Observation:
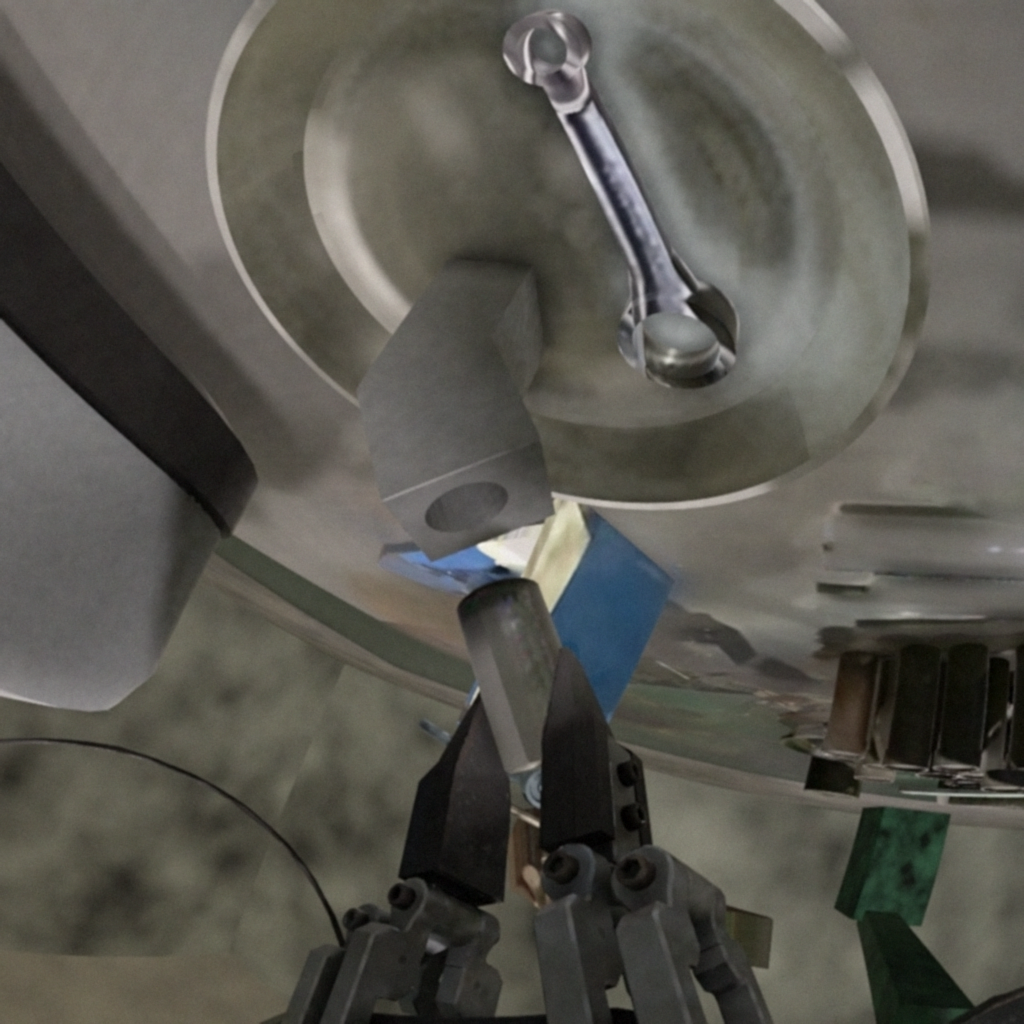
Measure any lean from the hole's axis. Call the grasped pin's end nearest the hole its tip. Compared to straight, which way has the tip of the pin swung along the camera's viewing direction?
Away from the camera
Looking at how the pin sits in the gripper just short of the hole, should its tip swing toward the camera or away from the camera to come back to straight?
Its tip should swing 4.2° toward the camera.
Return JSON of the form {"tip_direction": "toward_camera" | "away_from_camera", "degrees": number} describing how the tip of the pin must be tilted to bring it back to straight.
{"tip_direction": "toward_camera", "degrees": 4.2}
